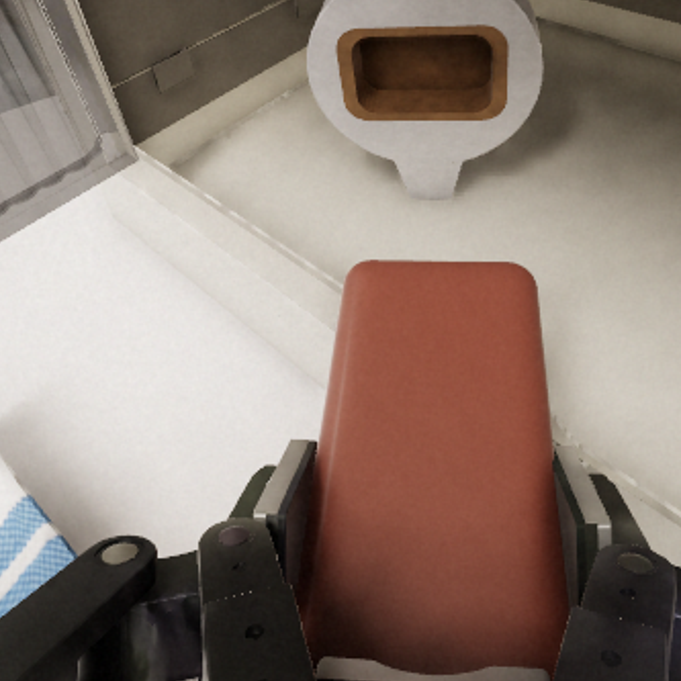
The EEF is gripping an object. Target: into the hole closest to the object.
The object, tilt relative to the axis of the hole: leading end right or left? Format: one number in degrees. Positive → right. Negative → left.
-1.9
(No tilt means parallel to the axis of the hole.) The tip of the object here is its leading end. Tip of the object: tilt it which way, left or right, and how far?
1.9° to the right
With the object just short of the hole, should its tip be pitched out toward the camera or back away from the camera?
Back away from the camera
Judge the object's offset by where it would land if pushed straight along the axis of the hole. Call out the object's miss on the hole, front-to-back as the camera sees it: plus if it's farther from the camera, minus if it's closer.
+10 mm
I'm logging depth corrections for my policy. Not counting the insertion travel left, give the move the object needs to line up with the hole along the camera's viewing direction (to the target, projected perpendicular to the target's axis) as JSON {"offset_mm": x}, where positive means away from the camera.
{"offset_mm": -10}
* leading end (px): (440, 284)
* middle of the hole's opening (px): (422, 76)
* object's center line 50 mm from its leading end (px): (435, 460)
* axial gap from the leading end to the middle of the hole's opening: 100 mm
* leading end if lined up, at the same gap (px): (398, 258)
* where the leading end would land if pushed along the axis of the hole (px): (451, 98)
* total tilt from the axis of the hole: 5.9°
